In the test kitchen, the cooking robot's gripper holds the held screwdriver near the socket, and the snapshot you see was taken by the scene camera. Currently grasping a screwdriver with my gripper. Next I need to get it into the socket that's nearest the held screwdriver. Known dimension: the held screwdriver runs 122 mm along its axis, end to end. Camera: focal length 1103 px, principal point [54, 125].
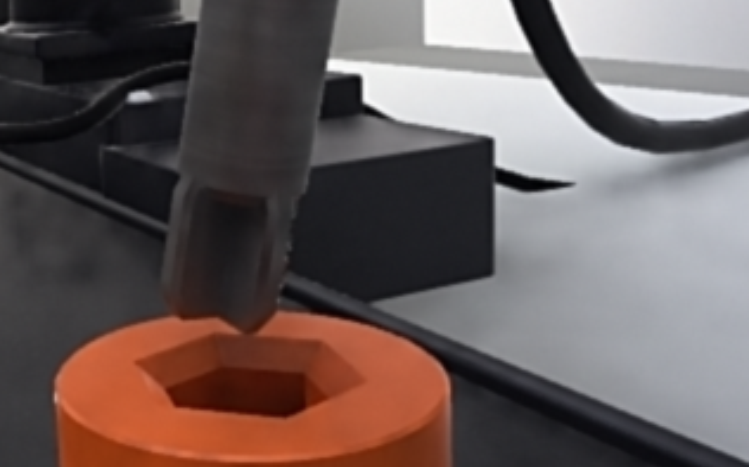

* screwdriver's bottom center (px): [219, 313]
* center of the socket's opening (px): [246, 371]
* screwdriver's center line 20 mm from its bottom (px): [263, 36]
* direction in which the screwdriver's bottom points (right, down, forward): [-0.12, 0.97, 0.20]
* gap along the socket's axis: 5 mm
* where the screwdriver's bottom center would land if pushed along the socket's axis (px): [221, 377]
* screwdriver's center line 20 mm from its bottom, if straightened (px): [206, 33]
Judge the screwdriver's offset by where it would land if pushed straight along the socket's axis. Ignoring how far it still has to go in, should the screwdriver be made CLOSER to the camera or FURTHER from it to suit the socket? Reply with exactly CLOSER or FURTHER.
FURTHER
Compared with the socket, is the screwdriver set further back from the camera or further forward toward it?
Further forward
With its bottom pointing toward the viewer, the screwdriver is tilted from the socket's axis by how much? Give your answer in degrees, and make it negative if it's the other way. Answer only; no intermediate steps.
-1
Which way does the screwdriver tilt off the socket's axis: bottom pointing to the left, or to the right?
left
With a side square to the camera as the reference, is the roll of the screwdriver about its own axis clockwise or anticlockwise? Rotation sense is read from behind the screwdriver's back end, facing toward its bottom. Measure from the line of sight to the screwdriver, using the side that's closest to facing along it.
clockwise
